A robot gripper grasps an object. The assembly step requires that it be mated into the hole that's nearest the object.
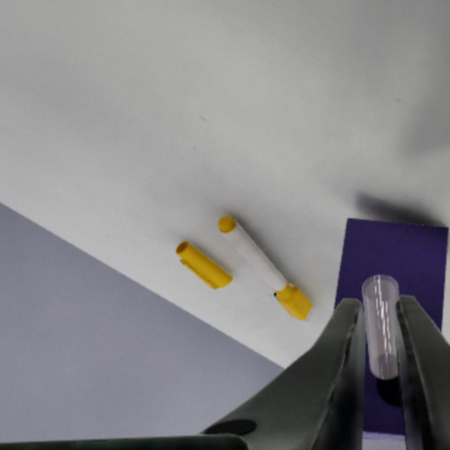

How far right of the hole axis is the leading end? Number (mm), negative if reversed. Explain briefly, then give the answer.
Leading end at (386, 365), hole at (400, 382)
Gap along the axis ≈ 5.3 mm
Pushed straight in, it lands at (386, 369)
Its miss has a component of 13.5 px left
Scale that way ≈ 3.28 px/mm
Offset = 13.5 / 3.28 = 4.1 mm
=> -4.1
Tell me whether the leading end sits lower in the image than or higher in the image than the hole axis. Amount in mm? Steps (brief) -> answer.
Leading end at (386, 365), hole at (400, 382)
Gap along the axis ≈ 5.3 mm
Pushed straight in, it lands at (386, 369)
Its miss has a component of 13.4 px up in the image
Scale that way ≈ 3.28 px/mm
Offset = 13.4 / 3.28 = 4.1 mm
=> 4.1 mm higher
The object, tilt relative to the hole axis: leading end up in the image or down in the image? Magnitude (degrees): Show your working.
Leading end at (386, 365)
30 mm back along its center line: (381, 299)
If it were straight, that would be at (386, 338)
The difference has a component of 41.6 px up in the image
At about 3.79 px/mm, that's 41.6 / 3.79 = 11.0 mm
Its rear end leans asin(11.0 / 30) = 22° that way, so its leading end points down in the image
=> 22° down
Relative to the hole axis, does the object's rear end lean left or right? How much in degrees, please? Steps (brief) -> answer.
Leading end at (386, 365)
30 mm back along its center line: (381, 299)
If it were straight, that would be at (386, 338)
The difference has a component of 5.9 px left
At about 3.95 px/mm, that's 5.9 / 3.95 = 1.5 mm
Its rear end leans asin(1.5 / 30) = 3° that way, so its leading end points right
=> 3° left
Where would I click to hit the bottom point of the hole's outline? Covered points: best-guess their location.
(400, 407)
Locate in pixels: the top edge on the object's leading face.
(387, 351)
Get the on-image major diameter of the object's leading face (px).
33
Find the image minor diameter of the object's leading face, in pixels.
28
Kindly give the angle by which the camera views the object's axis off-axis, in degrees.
34
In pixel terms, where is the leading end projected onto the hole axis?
(400, 379)
